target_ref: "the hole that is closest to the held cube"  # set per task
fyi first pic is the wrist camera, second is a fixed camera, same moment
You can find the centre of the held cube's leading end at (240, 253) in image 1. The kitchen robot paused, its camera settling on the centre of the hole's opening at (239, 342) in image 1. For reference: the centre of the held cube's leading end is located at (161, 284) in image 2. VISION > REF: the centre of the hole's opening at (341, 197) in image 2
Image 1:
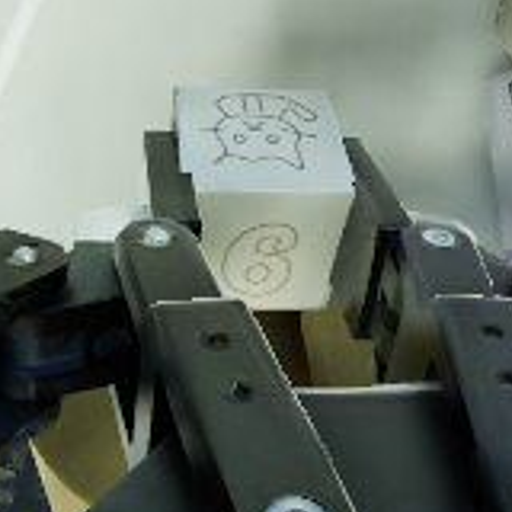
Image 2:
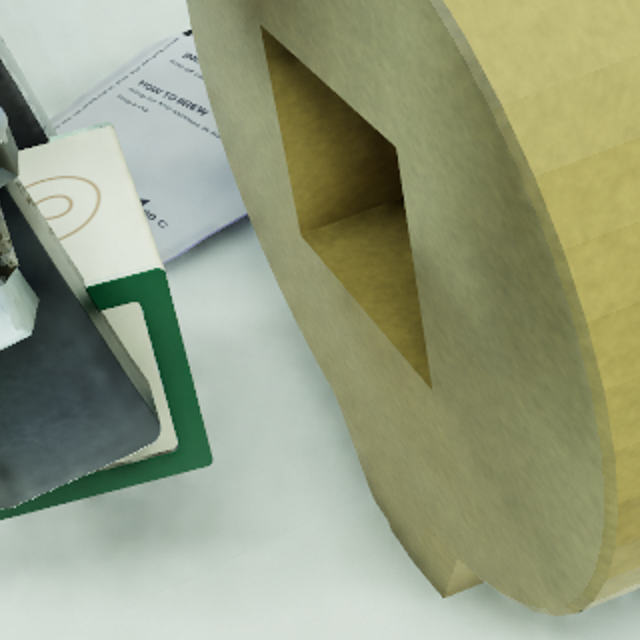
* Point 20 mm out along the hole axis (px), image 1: (238, 280)
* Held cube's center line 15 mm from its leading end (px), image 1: (250, 197)
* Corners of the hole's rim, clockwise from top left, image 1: (157, 292), (304, 276), (331, 396), (165, 415)
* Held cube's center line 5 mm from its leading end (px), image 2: (121, 295)
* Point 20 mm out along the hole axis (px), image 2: (187, 254)
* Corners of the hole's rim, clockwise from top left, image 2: (259, 23), (396, 147), (432, 391), (300, 235)
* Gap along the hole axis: 23.8 mm
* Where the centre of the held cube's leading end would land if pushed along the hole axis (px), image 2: (342, 217)
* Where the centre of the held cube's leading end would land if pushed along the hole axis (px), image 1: (241, 329)

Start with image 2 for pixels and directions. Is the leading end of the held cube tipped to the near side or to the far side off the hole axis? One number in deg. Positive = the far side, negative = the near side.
-6

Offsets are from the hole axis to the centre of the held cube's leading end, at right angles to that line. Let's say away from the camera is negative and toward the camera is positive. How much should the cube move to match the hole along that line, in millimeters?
+2.9 mm

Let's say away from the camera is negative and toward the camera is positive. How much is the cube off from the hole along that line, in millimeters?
-2.9 mm

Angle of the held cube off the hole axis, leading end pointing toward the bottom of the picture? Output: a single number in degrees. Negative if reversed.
5

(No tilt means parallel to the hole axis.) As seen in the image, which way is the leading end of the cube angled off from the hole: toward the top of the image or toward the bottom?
bottom

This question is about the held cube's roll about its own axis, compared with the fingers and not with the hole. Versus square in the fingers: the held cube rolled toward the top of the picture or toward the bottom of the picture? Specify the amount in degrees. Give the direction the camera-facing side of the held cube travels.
1° down

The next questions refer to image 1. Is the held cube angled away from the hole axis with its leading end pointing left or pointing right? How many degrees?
8° left

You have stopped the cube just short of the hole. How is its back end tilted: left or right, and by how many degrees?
Right, 8°
